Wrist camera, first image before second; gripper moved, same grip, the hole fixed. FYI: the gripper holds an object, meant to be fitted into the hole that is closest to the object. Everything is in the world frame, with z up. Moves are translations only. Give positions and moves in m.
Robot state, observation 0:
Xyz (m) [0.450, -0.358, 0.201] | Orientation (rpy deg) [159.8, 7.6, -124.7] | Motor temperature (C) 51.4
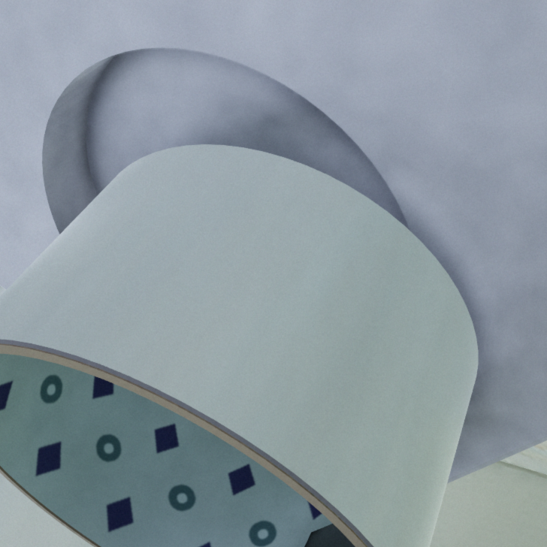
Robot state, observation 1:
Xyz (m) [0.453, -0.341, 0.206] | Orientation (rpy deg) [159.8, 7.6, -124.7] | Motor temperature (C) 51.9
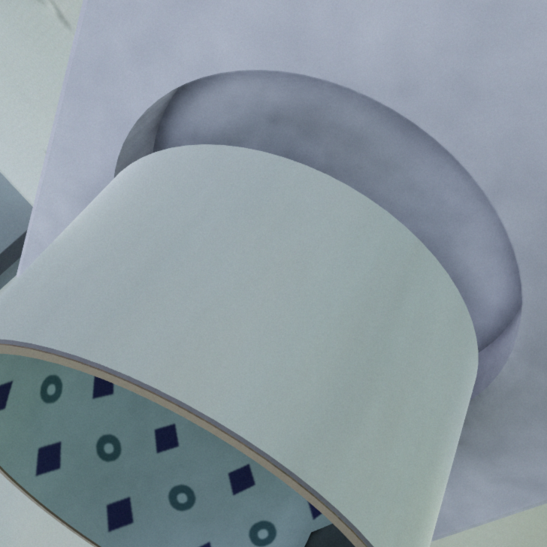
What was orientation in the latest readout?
[159.8, 7.6, -124.7]
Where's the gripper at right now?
[0.453, -0.341, 0.206]
